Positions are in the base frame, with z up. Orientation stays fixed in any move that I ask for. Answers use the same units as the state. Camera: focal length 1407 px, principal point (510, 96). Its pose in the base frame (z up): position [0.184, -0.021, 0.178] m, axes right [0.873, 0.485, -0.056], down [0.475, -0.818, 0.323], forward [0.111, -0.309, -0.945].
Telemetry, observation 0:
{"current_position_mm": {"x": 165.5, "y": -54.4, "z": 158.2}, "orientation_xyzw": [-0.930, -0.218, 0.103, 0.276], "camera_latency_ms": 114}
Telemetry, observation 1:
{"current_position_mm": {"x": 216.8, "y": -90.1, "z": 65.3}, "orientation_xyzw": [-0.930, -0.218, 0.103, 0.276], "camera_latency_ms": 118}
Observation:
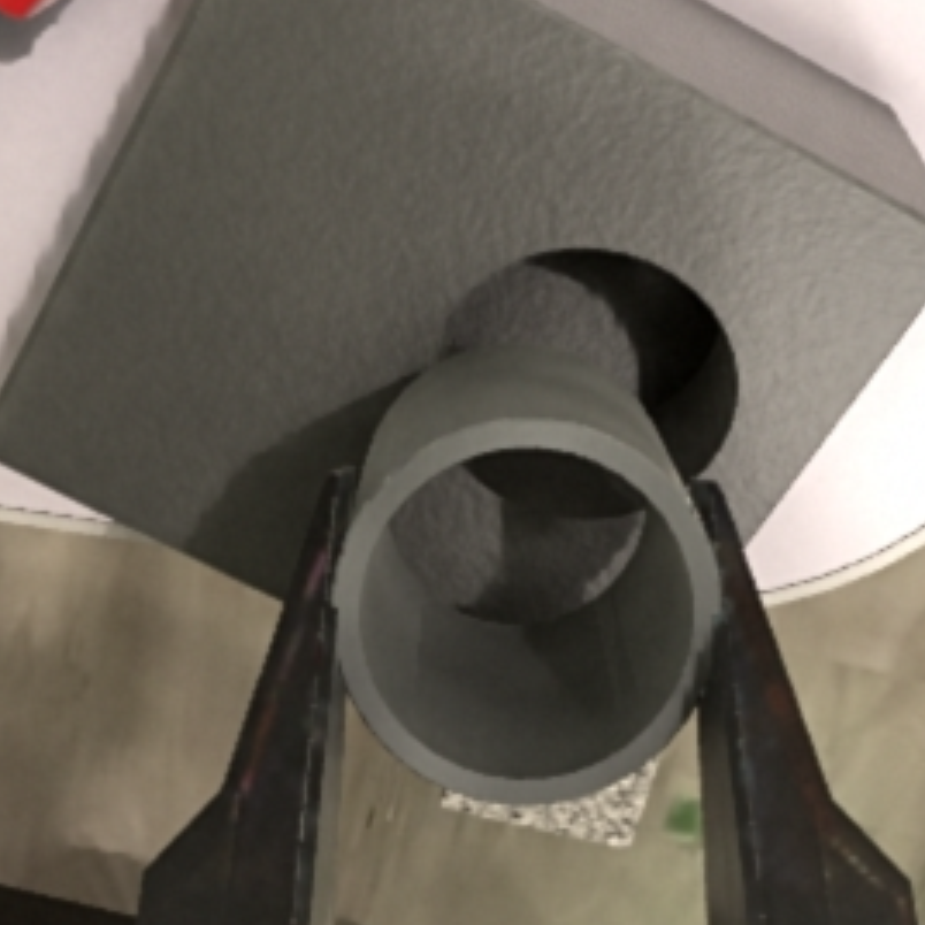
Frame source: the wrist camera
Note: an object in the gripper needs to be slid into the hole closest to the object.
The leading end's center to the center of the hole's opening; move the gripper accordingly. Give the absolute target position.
{"x": 218.1, "y": -78.2, "z": 59.5}
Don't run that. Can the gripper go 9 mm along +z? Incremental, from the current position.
{"x": 0.0, "y": 0.0, "z": 9.0}
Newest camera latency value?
118 ms
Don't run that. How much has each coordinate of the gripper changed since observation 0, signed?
{"x": 51.3, "y": -35.7, "z": -92.9}
